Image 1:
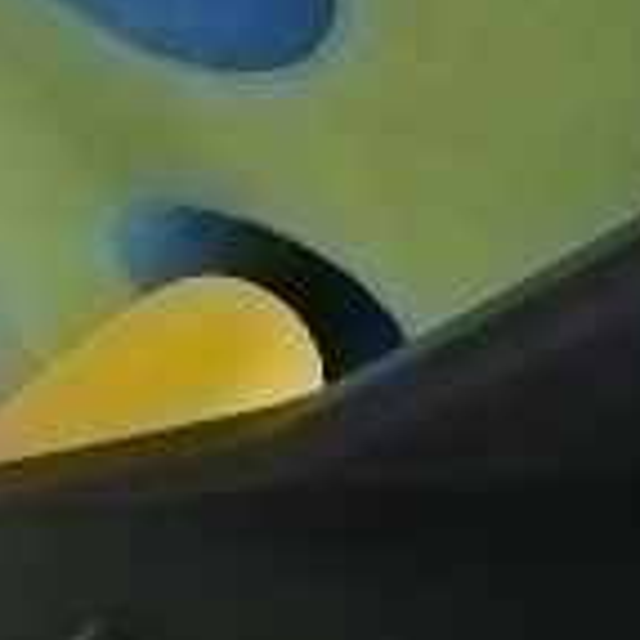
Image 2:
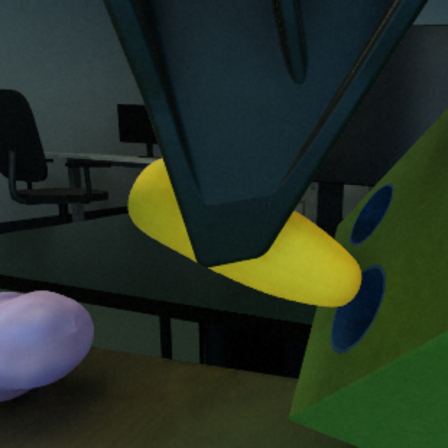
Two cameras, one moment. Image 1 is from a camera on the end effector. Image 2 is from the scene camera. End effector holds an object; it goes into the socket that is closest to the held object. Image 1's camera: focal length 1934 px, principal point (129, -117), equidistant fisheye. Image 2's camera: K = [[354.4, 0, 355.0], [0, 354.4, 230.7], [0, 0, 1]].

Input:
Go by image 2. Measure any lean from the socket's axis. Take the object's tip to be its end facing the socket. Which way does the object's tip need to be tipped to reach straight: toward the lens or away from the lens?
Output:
Away from the lens, by 7°.
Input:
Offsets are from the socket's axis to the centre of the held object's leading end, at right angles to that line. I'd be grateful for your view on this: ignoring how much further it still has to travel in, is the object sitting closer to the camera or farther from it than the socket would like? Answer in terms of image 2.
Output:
farther
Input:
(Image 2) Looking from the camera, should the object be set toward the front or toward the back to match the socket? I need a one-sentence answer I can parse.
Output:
It should be set toward the front.
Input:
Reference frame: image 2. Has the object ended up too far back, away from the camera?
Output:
Yes
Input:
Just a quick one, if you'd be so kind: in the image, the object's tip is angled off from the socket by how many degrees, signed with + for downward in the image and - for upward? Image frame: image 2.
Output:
-2°
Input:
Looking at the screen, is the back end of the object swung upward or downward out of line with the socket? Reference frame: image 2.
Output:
downward
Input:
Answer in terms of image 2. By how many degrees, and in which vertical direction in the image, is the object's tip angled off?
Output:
2° up
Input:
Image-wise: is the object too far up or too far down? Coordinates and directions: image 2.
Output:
Too far up
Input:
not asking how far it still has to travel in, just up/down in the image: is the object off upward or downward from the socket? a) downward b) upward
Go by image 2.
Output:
b
